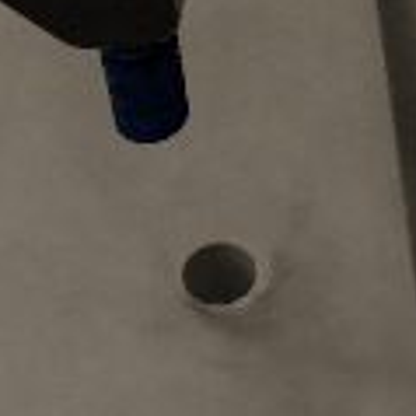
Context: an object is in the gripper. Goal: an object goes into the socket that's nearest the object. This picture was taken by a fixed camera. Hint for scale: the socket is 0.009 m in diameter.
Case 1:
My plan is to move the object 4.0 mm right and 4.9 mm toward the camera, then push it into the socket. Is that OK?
No. Swing the object's back end 3.0° toward the camera, pivoting on its lower end. Then make that move, and guide it straight in.

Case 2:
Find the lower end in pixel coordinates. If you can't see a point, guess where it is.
[152, 117]

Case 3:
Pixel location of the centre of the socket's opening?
[219, 272]

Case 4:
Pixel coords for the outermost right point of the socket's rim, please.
[256, 265]

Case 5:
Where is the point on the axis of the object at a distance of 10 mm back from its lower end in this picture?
[140, 51]

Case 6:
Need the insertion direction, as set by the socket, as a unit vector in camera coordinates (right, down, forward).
[0.27, 0.57, 0.78]

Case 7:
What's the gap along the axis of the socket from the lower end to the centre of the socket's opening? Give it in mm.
25.6 mm

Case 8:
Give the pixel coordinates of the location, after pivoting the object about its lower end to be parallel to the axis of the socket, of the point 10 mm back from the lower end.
[138, 55]

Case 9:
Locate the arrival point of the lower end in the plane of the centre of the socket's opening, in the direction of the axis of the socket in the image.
[181, 247]
